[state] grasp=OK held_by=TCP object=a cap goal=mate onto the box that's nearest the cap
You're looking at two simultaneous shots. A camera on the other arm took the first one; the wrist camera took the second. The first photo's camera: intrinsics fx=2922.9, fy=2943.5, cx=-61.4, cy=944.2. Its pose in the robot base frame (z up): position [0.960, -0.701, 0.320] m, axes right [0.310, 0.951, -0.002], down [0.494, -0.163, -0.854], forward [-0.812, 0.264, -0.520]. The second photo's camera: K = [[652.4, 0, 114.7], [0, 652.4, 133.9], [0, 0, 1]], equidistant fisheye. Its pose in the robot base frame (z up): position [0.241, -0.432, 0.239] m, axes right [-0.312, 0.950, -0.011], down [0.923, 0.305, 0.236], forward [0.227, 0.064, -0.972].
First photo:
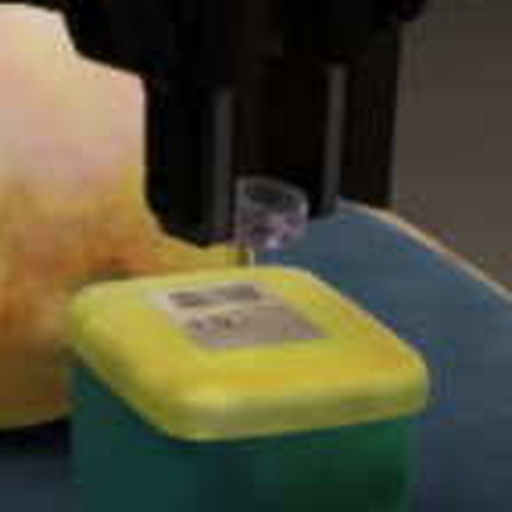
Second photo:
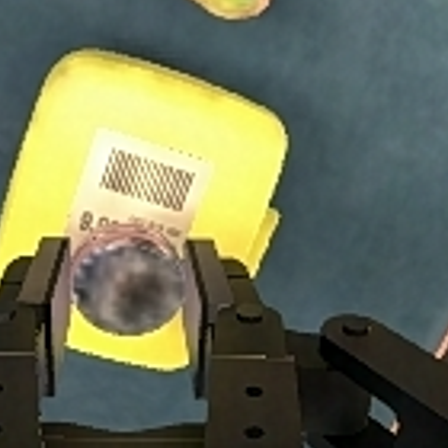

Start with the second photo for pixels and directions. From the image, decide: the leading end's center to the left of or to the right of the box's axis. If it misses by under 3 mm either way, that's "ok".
ok
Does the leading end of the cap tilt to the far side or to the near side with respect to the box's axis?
near side
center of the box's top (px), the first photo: (242, 316)
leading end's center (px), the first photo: (246, 228)
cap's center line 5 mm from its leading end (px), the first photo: (248, 208)
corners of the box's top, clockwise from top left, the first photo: (82, 283), (291, 260), (412, 352), (188, 379)
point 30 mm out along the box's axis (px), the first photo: (248, 199)
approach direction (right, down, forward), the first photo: [0.00, 0.85, 0.52]
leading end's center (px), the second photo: (126, 273)
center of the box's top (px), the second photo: (130, 233)
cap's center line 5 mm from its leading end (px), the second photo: (126, 283)
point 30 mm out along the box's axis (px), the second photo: (132, 281)
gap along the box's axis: 23.3 mm
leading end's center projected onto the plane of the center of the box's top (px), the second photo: (126, 237)
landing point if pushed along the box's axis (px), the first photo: (241, 319)
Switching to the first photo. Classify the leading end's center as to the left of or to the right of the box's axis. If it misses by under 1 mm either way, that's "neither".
neither
